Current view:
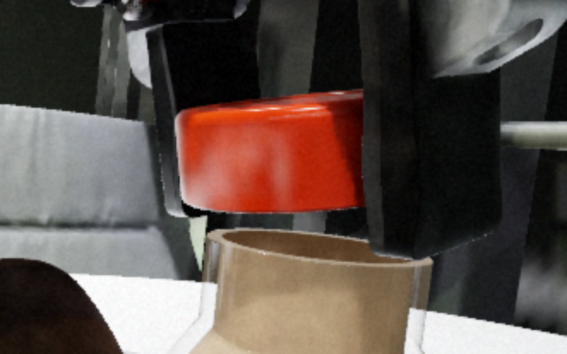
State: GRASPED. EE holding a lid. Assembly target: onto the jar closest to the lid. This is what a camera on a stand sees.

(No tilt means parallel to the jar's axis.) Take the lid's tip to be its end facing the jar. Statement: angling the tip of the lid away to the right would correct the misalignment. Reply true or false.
false
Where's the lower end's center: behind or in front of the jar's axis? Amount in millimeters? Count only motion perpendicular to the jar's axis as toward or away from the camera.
Hard to tell from this view: probably between 1 mm in front and 9 mm behind. A closer look or another angle would help.
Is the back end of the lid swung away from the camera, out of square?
No
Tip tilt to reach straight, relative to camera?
7° toward the camera.
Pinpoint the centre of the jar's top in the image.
(316, 244)
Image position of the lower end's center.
(309, 187)
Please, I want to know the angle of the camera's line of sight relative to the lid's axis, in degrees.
81°
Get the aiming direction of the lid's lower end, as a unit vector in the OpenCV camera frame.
[0.10, 0.98, 0.19]
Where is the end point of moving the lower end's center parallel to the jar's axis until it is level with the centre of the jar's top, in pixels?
(303, 241)
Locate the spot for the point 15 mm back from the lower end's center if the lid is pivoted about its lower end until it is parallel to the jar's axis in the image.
(318, 99)
